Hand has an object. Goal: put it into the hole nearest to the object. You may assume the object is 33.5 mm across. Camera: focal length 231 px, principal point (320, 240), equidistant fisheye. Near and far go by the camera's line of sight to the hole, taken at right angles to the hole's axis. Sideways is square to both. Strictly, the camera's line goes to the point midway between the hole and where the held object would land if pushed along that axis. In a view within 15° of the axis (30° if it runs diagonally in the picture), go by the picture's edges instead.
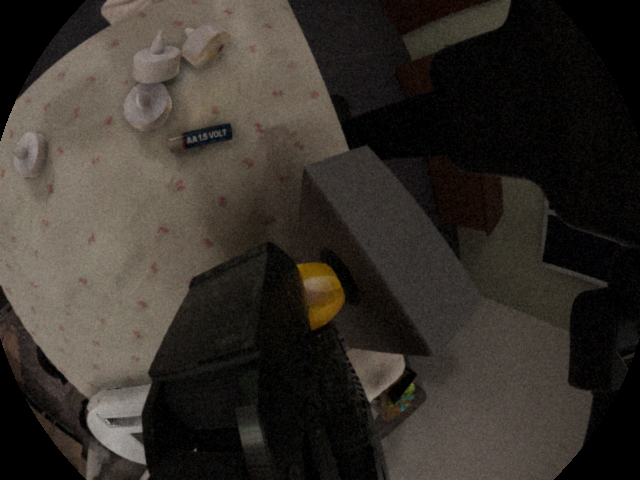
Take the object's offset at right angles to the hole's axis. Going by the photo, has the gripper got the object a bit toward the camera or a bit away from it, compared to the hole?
A bit toward the camera, 10.0 mm.

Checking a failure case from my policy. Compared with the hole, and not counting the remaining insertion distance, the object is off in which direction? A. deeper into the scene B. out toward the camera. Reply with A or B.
B

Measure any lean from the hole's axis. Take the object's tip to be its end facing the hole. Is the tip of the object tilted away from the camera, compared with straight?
No

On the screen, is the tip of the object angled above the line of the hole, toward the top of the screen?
No
